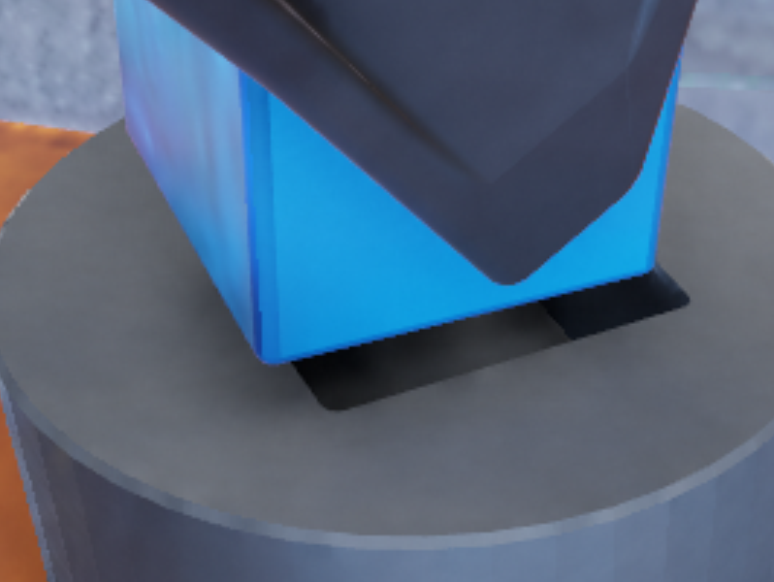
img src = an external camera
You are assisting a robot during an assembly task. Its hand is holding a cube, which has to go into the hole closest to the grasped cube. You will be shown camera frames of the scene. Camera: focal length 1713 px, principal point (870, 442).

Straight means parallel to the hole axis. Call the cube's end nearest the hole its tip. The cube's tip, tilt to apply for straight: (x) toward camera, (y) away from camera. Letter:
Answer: x

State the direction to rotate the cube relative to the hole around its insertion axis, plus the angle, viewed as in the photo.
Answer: counterclockwise, 2°

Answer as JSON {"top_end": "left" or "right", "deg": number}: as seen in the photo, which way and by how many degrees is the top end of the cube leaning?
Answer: {"top_end": "right", "deg": 3}

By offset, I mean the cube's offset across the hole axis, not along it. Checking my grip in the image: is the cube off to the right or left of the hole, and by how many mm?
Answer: Left, 3.2 mm

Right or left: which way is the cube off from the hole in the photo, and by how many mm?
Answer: Left, 3.2 mm

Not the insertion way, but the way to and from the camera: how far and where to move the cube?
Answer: 4.5 mm farther from the camera

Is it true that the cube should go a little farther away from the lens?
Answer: Yes
